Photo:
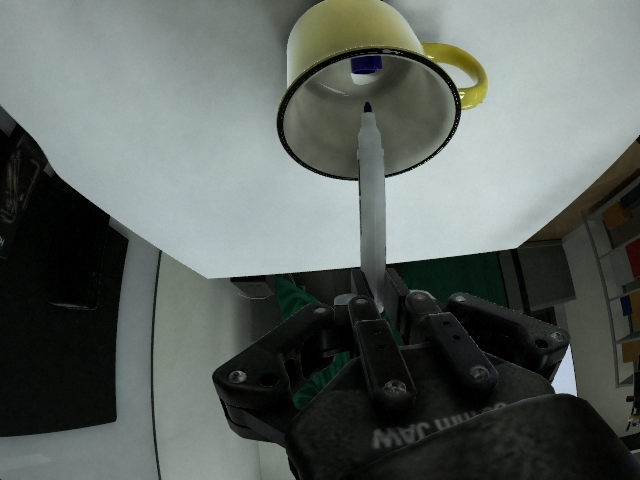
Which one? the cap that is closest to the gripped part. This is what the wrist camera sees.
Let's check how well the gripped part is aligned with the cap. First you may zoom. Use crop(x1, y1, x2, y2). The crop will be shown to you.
crop(310, 40, 410, 140)
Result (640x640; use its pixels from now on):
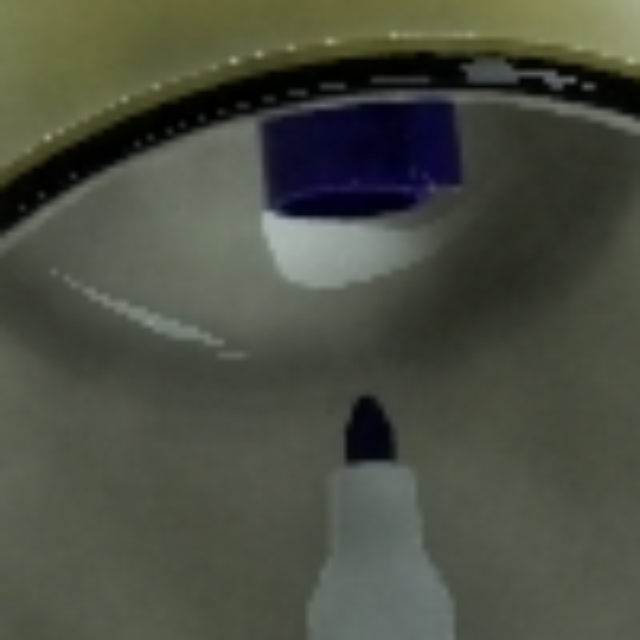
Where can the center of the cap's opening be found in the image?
[349, 204]
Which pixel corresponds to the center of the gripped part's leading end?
[366, 395]
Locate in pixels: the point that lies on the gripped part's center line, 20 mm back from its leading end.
[380, 608]
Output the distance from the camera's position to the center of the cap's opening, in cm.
18.1 cm
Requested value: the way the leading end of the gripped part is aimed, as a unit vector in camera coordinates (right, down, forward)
[-0.04, -0.99, -0.15]
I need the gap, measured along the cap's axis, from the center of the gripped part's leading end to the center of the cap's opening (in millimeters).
19.7 mm
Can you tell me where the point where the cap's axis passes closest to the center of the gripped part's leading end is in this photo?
[367, 404]
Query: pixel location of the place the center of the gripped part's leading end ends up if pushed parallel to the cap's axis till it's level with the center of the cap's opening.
[347, 186]
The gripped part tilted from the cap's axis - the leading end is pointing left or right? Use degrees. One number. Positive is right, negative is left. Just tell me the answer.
1
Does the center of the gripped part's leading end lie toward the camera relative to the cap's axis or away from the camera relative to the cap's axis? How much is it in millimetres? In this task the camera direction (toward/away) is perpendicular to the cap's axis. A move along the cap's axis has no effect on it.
Unclear from this view: probably between 11.0 mm toward and 2.0 mm away. A closer look or another angle would help.
